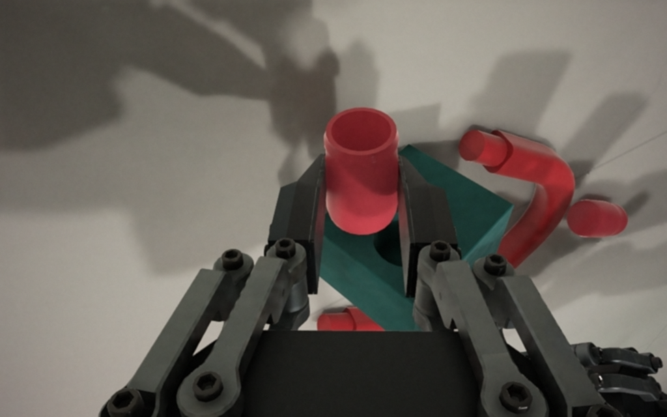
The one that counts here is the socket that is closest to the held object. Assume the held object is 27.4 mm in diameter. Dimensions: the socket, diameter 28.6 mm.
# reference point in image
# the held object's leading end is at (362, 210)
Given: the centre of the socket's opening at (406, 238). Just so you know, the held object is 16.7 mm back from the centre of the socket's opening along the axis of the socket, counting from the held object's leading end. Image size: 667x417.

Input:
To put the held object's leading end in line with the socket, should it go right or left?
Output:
right

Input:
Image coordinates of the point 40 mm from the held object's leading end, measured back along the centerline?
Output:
(361, 134)

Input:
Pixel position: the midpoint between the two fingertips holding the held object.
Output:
(361, 160)

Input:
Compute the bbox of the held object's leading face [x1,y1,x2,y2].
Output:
[329, 186, 395, 237]

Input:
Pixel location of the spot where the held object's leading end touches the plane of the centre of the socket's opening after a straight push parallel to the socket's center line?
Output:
(362, 235)
